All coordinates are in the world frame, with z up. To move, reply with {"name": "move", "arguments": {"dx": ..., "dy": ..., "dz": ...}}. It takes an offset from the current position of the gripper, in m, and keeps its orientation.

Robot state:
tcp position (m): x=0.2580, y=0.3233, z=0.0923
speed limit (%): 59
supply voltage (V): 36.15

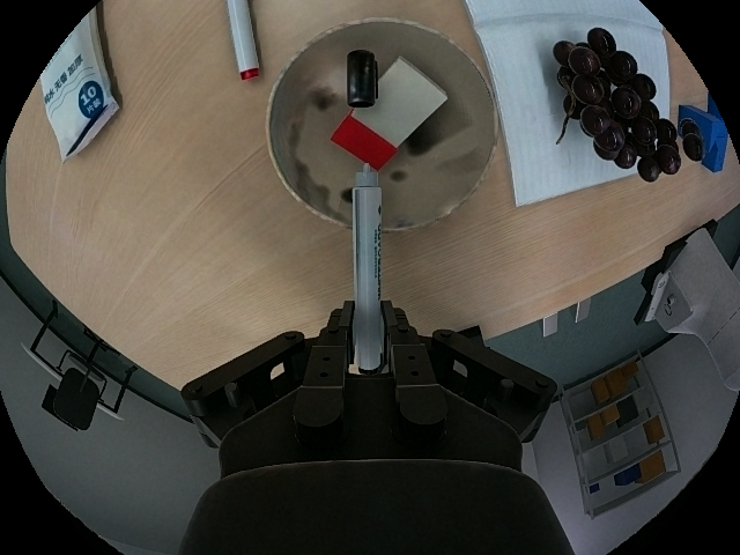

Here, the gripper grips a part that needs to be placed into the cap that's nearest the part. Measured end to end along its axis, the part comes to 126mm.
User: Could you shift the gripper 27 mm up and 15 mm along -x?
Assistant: {"name": "move", "arguments": {"dx": -0.0150, "dy": 0.0000, "dz": 0.0270}}
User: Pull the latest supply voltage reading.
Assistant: 36.15 V
